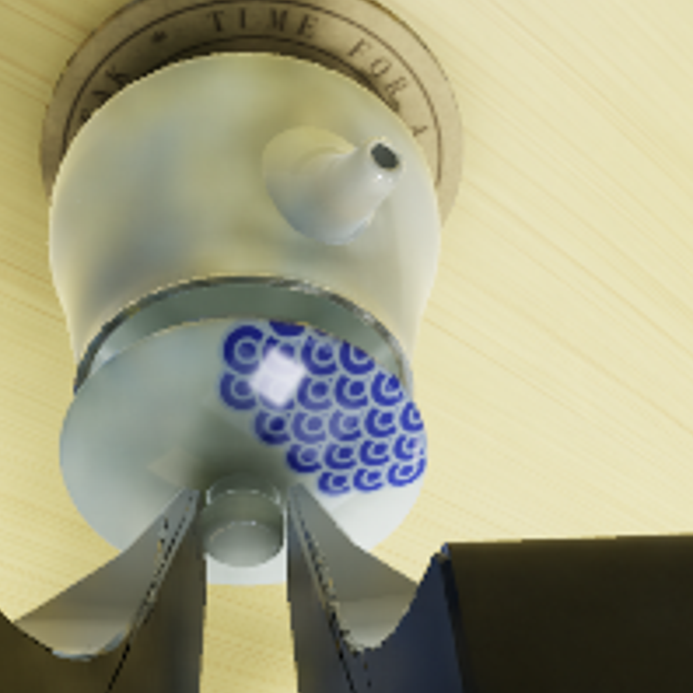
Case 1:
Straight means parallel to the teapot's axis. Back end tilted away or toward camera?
toward
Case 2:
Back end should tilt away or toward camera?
away
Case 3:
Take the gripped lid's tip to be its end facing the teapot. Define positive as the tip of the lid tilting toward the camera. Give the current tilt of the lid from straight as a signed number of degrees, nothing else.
-6
